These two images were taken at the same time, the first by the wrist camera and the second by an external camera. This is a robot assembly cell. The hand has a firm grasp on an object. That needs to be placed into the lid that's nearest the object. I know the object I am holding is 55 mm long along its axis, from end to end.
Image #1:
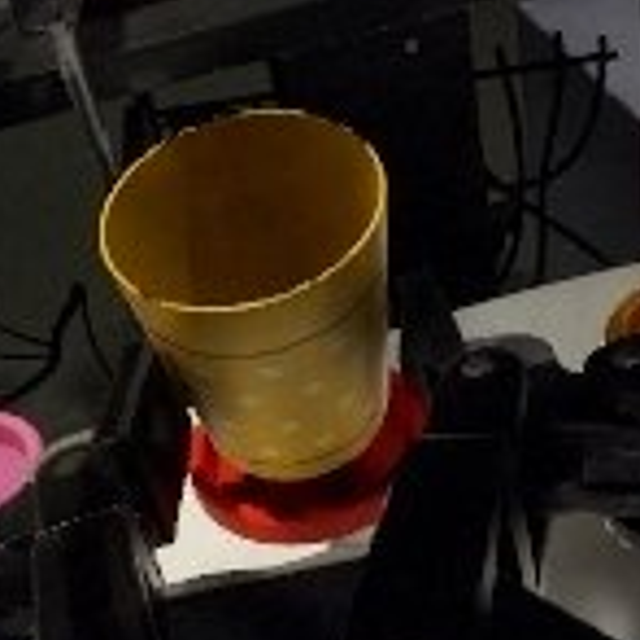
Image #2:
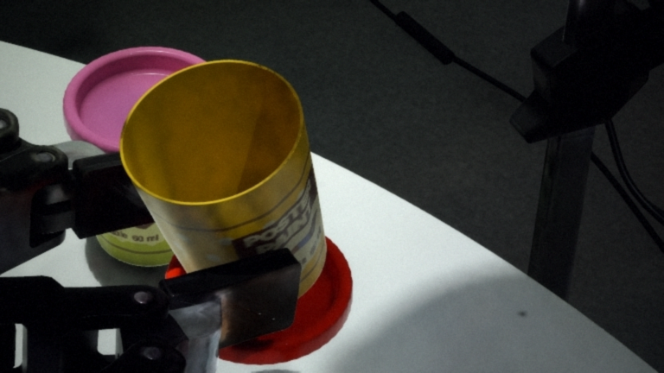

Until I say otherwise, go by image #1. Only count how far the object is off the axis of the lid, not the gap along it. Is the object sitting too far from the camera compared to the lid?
Yes
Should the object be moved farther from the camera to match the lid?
No
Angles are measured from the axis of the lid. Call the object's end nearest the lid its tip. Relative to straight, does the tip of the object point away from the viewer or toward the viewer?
away
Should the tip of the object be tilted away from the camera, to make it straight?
No
